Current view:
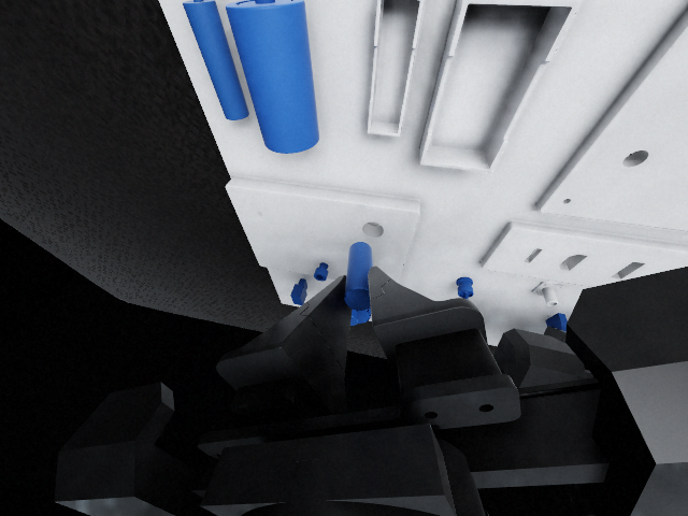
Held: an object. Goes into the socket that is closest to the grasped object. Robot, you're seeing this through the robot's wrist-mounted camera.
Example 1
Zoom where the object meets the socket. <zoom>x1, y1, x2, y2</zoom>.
<zoom>250, 140, 450, 340</zoom>
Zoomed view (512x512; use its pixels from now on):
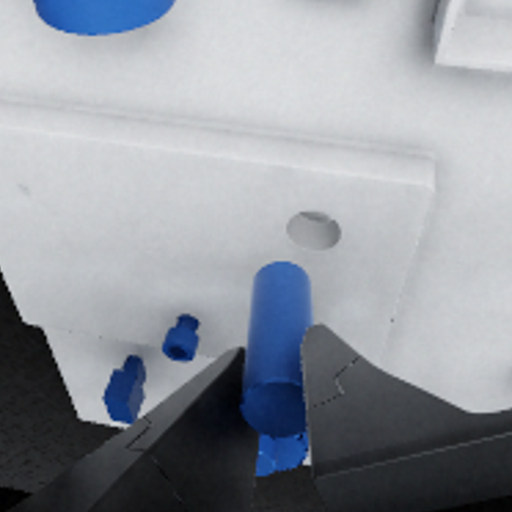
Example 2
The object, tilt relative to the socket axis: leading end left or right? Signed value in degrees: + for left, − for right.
6
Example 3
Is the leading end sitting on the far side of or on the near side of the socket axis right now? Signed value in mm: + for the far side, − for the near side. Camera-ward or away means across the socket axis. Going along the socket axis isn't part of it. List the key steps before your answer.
Leading end at (281,286), socket at (313,232)
Gap along the axis ≈ 31.2 mm
Pushed straight in, it lands at (299,208)
Its miss has a component of 20.7 px to the near side
Scale that way ≈ 2.41 px/mm
Offset = 20.7 / 2.41 = 8.6 mm
So: -8.6
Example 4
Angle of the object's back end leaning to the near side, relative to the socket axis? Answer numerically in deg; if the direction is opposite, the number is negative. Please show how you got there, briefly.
If it were straight, the object would be seen about 50° from end-on
It's seen about 31° from end-on
Its back end leans 50 - 31 = 19° to the near side, so its leading end points to the far side
So: 19
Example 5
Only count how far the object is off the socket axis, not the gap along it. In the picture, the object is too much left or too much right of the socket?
Too much left
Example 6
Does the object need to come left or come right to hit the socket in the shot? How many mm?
Right, 5.6 mm
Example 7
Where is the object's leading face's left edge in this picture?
(252,282)
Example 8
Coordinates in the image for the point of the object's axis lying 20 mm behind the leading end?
(281,328)
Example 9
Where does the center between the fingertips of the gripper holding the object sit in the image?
(285,347)
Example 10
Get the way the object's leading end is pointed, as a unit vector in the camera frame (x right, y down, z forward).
[0.06, -0.53, 0.85]
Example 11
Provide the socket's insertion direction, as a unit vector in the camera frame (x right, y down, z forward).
[0.21, -0.76, 0.61]
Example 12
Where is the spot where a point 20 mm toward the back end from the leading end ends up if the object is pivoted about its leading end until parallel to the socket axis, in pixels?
(268,346)
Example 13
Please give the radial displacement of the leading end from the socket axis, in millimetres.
10.3 mm
